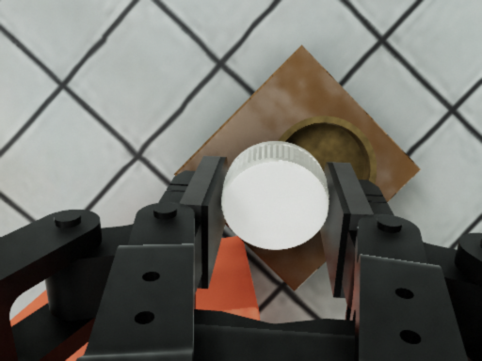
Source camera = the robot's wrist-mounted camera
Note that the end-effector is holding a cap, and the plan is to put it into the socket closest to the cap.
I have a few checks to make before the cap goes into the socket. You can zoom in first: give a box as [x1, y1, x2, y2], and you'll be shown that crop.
[170, 61, 470, 361]
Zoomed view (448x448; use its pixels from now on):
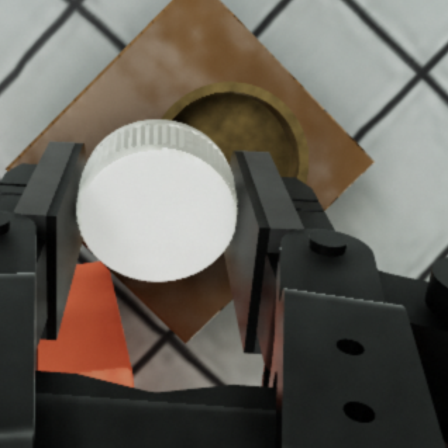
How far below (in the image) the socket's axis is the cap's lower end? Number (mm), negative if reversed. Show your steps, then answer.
Leading end at x=156, y=187, socket at x=228, y=163
Gap along the axis ≈ 13.8 mm
Pushed straight in, it lands at x=150, y=179
Its miss has a component of 15.5 px down in the image
Scale that way ≈ 4.6 px/mm
Offset = 15.5 / 4.6 = 3.4 mm
Final answer: 3.4
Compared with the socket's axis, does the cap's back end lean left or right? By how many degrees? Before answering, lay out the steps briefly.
Leading end at x=156, y=187
10 mm back along its center line: x=156, y=213
If it were straight, that would be at x=162, y=194
The difference has a component of 5.1 px left
At about 5.49 px/mm, that's 5.1 / 5.49 = 0.9 mm
Its back end leans asin(0.9 / 10) = 5° that way, so its leading end points right
Final answer: 5 deg left
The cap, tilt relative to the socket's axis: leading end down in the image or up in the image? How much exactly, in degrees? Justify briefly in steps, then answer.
Leading end at x=156, y=187
10 mm back along its center line: x=156, y=213
If it were straight, that would be at x=162, y=194
The difference has a component of 19.4 px down in the image
At about 5.42 px/mm, that's 19.4 / 5.42 = 3.6 mm
Its back end leans asin(3.6 / 10) = 21° that way, so its leading end points up in the image
Final answer: 21 deg up
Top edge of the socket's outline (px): x=229, y=91
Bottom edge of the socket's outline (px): x=226, y=233
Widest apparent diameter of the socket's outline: 144 px
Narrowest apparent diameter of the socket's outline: 139 px
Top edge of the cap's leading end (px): x=157, y=118
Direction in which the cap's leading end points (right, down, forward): [0.07, -0.46, 0.88]
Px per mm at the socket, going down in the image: 4.6
